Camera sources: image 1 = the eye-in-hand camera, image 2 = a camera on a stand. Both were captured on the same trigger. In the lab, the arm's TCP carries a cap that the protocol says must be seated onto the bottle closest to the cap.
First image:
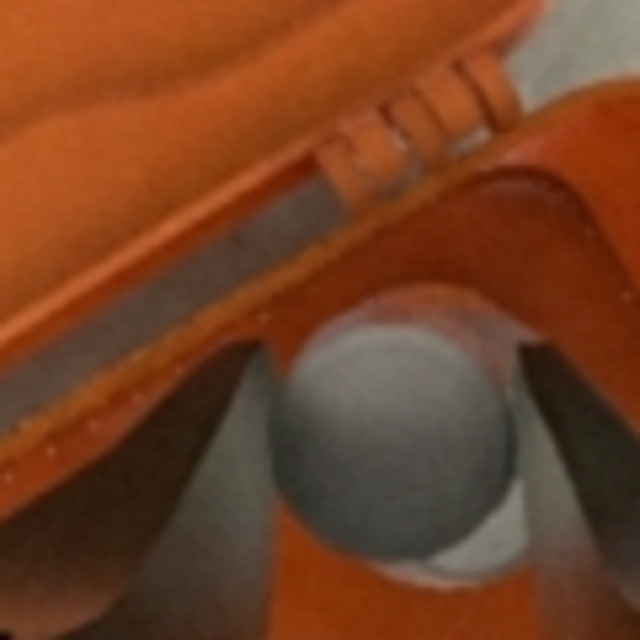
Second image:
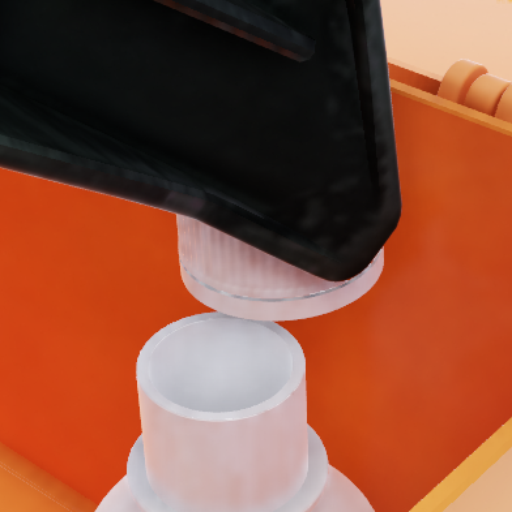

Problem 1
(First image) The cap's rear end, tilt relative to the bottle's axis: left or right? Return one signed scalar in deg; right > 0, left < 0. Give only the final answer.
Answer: -4

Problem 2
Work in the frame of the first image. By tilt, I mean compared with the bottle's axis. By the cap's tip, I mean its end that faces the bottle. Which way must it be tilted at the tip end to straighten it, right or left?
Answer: left

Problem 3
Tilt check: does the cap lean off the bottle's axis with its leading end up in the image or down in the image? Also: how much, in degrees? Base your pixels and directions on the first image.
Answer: 1 deg up

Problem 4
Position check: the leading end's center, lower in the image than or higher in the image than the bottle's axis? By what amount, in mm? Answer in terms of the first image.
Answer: 12.3 mm higher
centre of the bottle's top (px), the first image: [469, 500]
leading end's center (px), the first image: [395, 416]
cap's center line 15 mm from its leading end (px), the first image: [391, 438]
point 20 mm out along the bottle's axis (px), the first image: [484, 538]
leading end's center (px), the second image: [281, 263]
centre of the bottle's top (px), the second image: [220, 363]
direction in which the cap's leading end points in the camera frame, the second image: [0.12, 0.86, 0.50]
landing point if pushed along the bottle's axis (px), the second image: [283, 301]
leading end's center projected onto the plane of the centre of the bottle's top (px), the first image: [393, 407]

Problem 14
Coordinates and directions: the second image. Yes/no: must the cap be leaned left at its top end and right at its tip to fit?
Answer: no

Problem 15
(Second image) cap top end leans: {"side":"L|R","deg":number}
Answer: {"side":"L","deg":2}

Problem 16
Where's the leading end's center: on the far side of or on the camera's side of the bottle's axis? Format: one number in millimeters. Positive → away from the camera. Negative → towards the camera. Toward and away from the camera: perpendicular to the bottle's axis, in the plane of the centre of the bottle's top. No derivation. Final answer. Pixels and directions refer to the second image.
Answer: 12.9

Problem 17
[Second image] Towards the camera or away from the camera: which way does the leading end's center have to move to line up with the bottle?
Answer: towards
